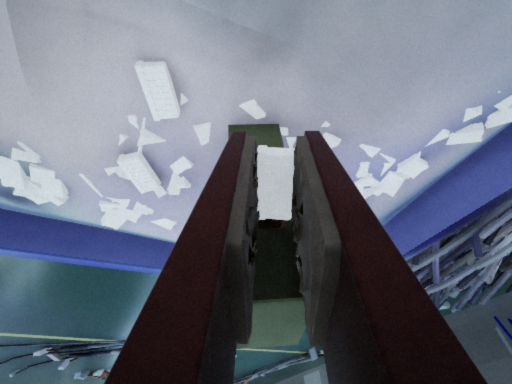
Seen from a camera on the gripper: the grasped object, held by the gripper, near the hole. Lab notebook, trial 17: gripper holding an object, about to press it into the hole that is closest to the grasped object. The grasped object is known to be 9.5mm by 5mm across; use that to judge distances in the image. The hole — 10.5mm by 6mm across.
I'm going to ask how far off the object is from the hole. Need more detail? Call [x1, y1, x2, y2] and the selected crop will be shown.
[210, 140, 330, 260]
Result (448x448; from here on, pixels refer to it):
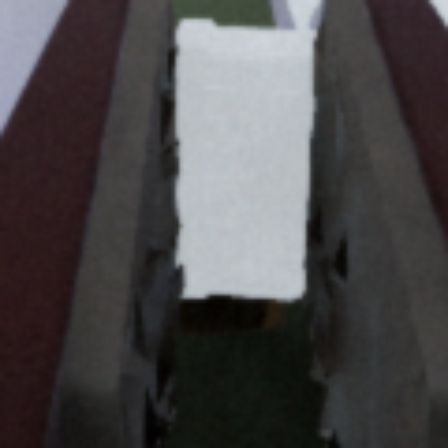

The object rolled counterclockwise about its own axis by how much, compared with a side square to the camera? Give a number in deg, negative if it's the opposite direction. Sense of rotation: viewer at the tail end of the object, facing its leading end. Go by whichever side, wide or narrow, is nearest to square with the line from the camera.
-5

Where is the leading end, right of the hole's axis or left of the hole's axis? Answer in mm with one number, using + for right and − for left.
+2.3

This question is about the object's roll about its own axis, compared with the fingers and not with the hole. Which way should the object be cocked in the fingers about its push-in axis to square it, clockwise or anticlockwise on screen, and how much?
anticlockwise, 7°

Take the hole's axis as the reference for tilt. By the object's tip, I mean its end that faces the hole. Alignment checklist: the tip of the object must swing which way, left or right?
left

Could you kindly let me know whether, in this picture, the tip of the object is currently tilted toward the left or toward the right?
The tip is tilted toward the right.

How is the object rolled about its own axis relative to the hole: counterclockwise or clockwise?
Clockwise

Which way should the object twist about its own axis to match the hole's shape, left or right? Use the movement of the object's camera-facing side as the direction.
Right

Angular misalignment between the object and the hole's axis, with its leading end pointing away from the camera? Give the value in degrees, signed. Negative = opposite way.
-15

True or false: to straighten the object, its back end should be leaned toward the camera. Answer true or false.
true
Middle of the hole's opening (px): (210, 299)
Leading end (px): (242, 284)
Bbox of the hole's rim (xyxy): [140, 266, 283, 334]
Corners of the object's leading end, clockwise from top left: (185, 260), (306, 269), (303, 309), (175, 298)
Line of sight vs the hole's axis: 38 degrees
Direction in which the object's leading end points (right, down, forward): [0.02, 0.85, 0.52]
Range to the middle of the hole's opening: 8.0 cm
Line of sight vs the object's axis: 53 degrees
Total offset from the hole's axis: 2.5 mm
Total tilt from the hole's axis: 15 degrees
